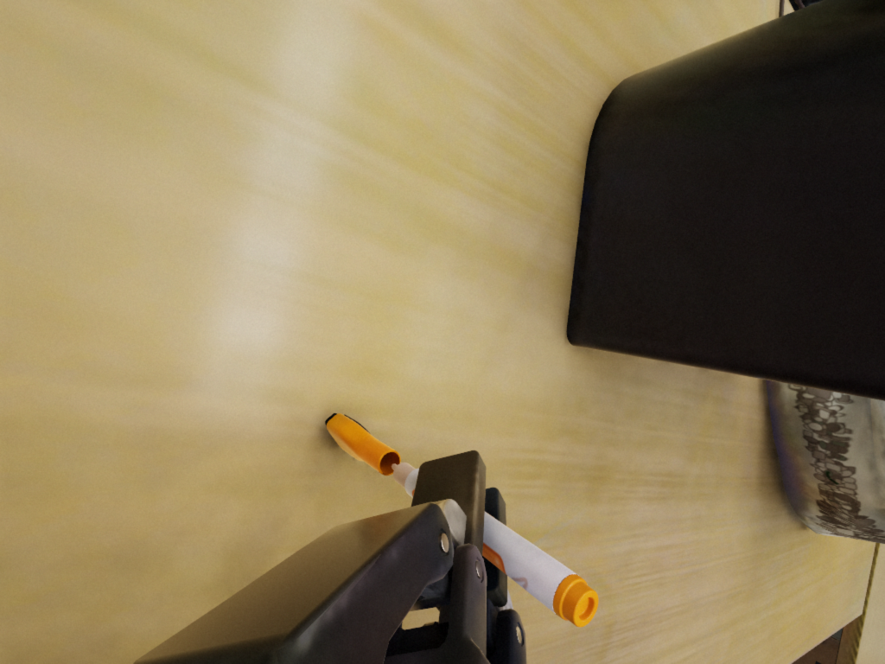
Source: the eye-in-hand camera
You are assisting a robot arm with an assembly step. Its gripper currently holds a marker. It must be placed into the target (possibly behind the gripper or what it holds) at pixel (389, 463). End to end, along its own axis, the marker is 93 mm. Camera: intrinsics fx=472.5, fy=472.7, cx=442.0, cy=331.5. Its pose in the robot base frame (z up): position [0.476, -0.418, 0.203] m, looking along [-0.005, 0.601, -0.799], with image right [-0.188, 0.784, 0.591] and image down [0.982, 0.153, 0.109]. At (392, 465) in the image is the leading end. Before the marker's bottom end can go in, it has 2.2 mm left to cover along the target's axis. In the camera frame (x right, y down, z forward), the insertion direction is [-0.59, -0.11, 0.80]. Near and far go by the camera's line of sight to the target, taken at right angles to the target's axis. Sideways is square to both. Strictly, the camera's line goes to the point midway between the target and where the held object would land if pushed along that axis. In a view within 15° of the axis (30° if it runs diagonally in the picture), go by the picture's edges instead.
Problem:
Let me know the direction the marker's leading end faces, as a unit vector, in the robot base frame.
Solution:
[-0.03, 0.03, -1.00]
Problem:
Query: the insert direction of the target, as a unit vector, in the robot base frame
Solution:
[0.00, 0.00, -1.00]
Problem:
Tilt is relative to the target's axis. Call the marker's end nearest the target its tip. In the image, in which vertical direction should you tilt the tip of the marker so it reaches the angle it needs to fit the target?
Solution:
Down
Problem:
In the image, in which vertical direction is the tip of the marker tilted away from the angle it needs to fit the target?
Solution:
Up
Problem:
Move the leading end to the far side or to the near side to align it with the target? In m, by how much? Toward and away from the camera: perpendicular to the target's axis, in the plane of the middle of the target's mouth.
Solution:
Near side, 0.0003 m
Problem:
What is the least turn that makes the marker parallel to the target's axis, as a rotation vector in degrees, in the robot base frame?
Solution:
[-2, -2, 0]
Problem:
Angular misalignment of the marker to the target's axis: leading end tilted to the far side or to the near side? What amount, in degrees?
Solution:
Far side, 1°
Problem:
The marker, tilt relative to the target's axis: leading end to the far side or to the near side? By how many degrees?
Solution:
Far side, 1°
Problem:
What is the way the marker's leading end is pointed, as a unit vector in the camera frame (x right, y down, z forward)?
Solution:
[-0.56, -0.13, 0.82]
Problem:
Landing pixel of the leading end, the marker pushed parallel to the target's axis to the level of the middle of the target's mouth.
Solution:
(390, 463)
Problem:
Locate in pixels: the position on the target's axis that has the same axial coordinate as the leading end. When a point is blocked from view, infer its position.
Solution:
(392, 464)
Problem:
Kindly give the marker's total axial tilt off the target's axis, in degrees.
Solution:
3°
